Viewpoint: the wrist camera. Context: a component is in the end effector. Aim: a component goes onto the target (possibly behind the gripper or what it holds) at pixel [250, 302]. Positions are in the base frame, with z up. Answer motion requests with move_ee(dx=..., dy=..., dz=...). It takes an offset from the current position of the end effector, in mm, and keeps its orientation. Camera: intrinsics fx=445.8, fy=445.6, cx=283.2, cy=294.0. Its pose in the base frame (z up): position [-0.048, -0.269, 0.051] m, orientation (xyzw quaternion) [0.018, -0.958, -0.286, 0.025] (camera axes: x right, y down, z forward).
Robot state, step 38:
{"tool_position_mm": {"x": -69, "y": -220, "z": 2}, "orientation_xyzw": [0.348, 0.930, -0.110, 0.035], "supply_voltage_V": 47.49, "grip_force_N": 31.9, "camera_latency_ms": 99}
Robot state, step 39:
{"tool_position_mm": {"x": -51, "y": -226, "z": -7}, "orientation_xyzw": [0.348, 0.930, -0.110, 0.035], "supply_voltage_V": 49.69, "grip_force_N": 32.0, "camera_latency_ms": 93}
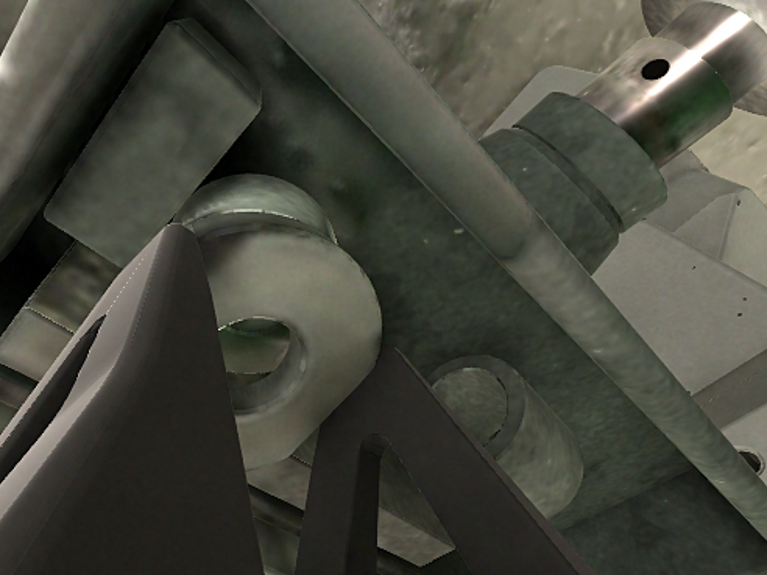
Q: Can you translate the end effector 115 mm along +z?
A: move_ee(dx=0, dy=0, dz=115)
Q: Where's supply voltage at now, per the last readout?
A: 49.69 V
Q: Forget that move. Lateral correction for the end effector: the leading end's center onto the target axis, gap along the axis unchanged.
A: move_ee(dx=-1, dy=3, dz=0)
